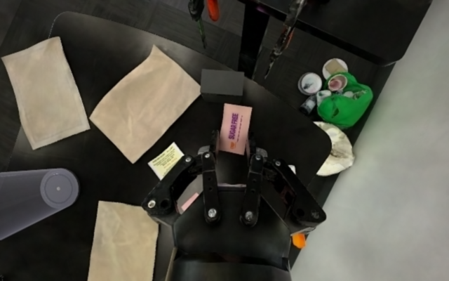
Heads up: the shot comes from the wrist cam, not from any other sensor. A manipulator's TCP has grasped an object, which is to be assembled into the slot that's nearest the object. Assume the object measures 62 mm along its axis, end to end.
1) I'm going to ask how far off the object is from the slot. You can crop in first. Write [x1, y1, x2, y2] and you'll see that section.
[200, 60, 330, 190]
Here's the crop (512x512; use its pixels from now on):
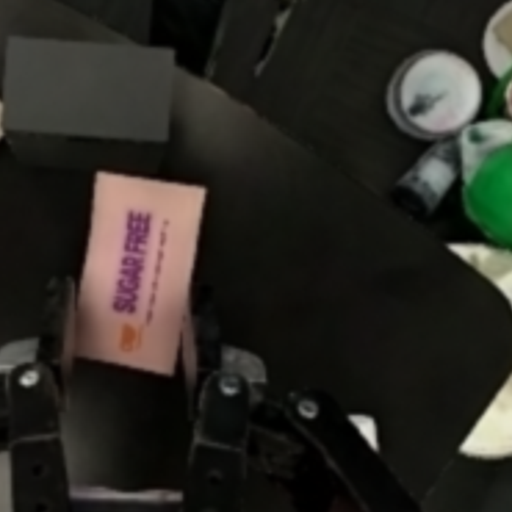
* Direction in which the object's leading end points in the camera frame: [0.16, -0.99, -0.02]
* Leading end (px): (151,179)
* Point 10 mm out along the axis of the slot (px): (80,169)
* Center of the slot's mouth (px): (82,139)
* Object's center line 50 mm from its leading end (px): (127,331)
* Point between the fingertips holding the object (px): (128,302)
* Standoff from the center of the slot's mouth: 13.6 mm
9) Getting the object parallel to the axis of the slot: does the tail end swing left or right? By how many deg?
Right, 4°
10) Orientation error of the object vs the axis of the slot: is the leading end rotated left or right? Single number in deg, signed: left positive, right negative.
-4
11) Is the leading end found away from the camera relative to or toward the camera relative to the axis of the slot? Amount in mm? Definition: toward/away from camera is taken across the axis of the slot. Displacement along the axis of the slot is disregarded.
Hard to tell from this view: probably between 16.0 mm toward and 3.0 mm toward. A closer look or another angle would help.
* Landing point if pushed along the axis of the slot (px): (154,137)
